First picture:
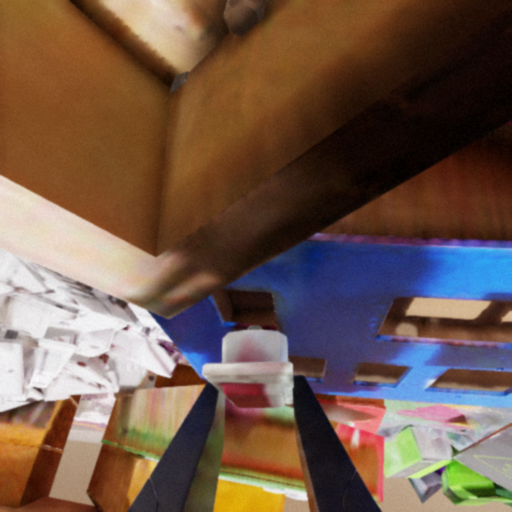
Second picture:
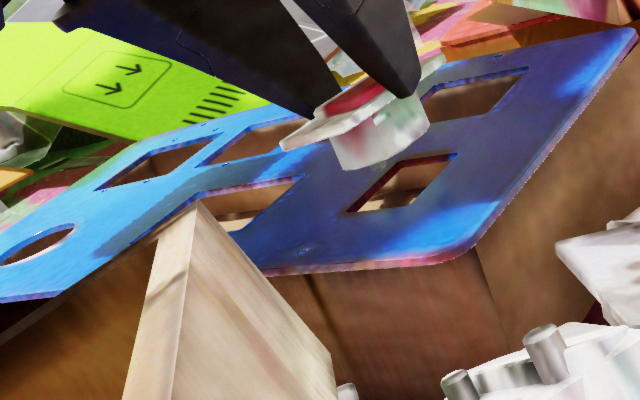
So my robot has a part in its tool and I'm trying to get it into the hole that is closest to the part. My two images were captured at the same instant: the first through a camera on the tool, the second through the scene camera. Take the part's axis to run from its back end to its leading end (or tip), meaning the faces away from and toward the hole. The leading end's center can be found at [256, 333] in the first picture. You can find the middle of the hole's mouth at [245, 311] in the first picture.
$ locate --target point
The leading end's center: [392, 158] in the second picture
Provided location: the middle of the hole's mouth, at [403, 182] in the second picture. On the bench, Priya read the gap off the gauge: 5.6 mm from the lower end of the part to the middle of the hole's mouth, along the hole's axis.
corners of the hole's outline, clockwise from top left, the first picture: [206, 288], [272, 292], [277, 330], [223, 326]
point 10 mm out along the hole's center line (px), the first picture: [241, 340]
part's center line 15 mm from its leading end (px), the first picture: [257, 379]
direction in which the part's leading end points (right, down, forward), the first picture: [-0.01, -0.88, 0.47]
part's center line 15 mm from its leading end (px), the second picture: [370, 108]
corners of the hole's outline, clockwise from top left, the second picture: [344, 213], [399, 161], [460, 152], [409, 205]
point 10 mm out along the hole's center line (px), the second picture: [391, 148]
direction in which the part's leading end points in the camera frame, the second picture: [0.41, 0.89, 0.19]
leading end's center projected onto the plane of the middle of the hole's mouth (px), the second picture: [398, 176]
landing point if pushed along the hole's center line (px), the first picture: [258, 317]

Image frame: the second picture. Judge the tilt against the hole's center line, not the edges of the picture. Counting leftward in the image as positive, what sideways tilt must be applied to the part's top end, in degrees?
-4°

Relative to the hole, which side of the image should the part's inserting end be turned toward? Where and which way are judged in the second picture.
Left

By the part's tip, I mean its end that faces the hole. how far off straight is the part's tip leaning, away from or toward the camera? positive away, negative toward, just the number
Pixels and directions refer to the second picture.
-6°

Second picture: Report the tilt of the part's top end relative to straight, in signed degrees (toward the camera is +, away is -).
-6°

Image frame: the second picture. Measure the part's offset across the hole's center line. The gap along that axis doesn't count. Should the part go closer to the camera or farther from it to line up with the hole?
Closer
